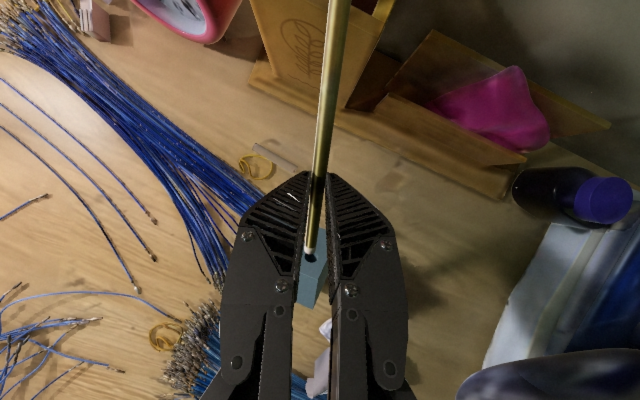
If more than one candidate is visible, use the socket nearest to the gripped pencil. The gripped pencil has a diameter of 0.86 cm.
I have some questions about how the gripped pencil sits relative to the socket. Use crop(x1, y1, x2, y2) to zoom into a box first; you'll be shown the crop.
crop(270, 200, 370, 300)
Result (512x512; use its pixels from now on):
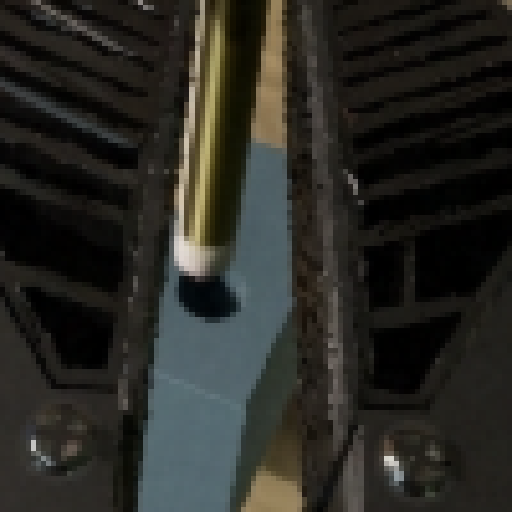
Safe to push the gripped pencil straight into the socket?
Not yet. Tilt the gripped pencil's back end 4° to the near side, pivoting on its leading end. Shift the gripped pencil 2 mm right and 2 mm to the far side. Then slide it straight in.
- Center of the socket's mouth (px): [211, 291]
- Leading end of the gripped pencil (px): [204, 259]
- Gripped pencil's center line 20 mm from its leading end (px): [216, 158]
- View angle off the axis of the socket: 37°
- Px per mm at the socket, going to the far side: 5.4
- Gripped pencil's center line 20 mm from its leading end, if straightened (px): [214, 165]
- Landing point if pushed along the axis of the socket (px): [199, 299]
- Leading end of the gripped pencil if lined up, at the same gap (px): [216, 251]
